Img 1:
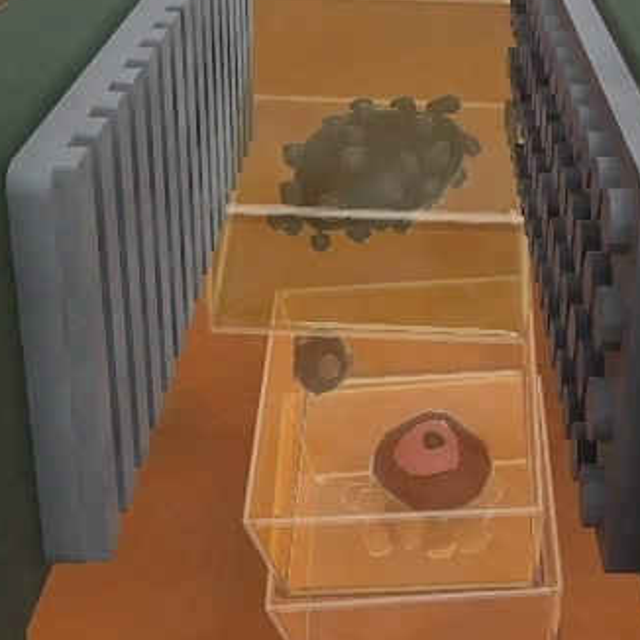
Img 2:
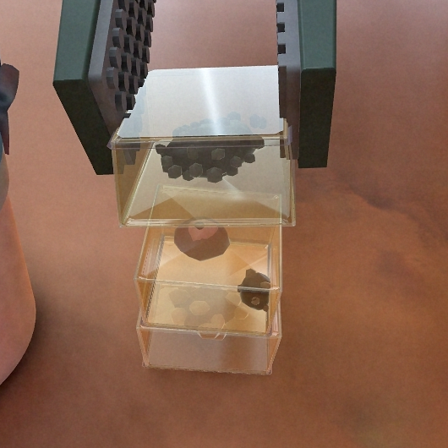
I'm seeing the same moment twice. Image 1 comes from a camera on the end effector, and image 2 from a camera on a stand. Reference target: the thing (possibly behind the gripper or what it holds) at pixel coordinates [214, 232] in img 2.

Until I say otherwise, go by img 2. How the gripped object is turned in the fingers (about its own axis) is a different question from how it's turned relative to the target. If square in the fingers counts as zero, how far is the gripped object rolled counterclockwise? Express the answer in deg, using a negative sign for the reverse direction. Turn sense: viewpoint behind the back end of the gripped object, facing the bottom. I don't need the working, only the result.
-1
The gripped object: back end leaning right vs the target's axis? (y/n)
no
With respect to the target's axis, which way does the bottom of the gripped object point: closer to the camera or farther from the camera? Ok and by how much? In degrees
closer, 6°
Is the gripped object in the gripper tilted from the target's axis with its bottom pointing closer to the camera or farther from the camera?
closer
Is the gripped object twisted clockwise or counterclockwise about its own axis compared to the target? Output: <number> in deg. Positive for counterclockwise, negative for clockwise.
-1
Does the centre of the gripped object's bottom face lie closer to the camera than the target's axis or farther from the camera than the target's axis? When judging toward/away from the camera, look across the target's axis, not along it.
closer
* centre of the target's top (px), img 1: [396, 389]
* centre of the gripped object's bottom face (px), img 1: [376, 211]
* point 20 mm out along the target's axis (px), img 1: [372, 253]
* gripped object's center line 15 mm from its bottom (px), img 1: [376, 100]
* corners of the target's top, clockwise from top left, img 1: [272, 287], [532, 272], [547, 512], [238, 526]
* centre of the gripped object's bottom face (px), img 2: [215, 179]
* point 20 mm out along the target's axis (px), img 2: [218, 154]
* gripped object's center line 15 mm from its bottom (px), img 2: [207, 102]
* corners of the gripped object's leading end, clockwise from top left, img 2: [152, 141], [294, 137], [296, 228], [118, 229]
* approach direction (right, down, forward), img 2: [-0.06, 0.74, 0.67]
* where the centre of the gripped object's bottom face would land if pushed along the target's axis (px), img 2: [211, 254]
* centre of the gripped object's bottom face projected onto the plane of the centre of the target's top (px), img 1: [399, 340]
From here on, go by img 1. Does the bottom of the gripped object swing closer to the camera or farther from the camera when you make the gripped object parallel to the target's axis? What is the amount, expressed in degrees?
closer, 6°
